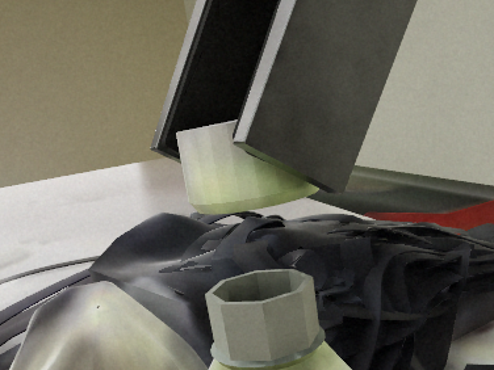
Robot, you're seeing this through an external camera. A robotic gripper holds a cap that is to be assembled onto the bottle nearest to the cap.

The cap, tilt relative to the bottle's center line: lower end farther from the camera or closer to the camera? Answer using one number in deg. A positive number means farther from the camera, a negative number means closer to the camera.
-2
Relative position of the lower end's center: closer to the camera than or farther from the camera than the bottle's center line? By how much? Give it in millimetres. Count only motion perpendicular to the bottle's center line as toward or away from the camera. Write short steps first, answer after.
Lower end at [258, 199], bottle at [258, 285]
Gap along the axis ≈ 17.8 mm
Pushed straight on, it lands at [269, 278]
Its miss has a component of 5.1 px farther from the camera
Scale that way ≈ 1.41 px/mm
Offset = 5.1 / 1.41 = 3.6 mm
Final answer: Farther, 3.6 mm
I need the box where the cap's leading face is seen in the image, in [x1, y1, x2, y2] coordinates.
[193, 184, 323, 215]
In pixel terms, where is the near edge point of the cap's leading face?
[260, 209]
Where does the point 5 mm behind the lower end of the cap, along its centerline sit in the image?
[253, 175]
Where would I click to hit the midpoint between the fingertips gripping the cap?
[239, 165]
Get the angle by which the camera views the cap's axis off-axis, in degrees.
82°
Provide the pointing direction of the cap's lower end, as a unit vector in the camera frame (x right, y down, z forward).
[0.18, 0.93, 0.32]
